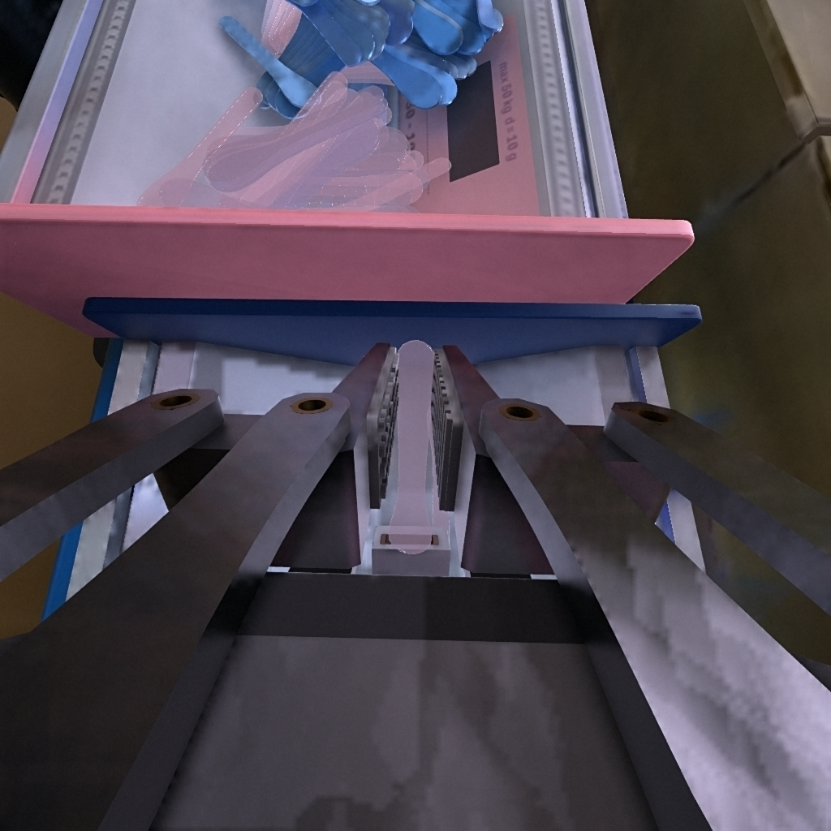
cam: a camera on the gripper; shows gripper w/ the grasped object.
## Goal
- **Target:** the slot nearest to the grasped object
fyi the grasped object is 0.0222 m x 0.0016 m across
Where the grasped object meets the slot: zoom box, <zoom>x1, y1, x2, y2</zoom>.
<zoom>300, 410, 500, 610</zoom>
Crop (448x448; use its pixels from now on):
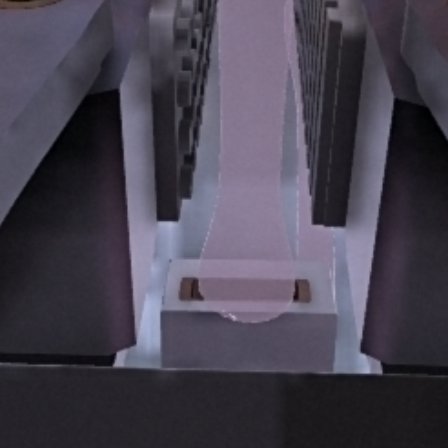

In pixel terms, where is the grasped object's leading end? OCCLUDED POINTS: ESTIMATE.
(245, 320)

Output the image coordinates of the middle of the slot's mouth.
(245, 289)

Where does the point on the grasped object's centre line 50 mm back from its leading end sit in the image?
(249, 184)

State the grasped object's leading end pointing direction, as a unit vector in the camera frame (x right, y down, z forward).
[-0.03, 0.81, 0.59]

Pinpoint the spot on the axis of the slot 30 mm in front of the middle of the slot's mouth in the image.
(247, 189)

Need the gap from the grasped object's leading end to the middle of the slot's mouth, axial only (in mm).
1 mm

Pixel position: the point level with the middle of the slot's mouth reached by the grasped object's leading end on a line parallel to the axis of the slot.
(244, 324)

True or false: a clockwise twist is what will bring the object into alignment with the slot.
False

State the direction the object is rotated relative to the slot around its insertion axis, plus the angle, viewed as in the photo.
clockwise, 6°

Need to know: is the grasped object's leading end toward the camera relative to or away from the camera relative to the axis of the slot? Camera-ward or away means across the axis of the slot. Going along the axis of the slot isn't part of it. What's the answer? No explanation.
Toward

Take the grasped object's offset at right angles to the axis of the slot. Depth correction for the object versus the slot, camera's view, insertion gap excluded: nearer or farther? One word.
farther

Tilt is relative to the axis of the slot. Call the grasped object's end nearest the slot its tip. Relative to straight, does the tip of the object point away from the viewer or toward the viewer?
away
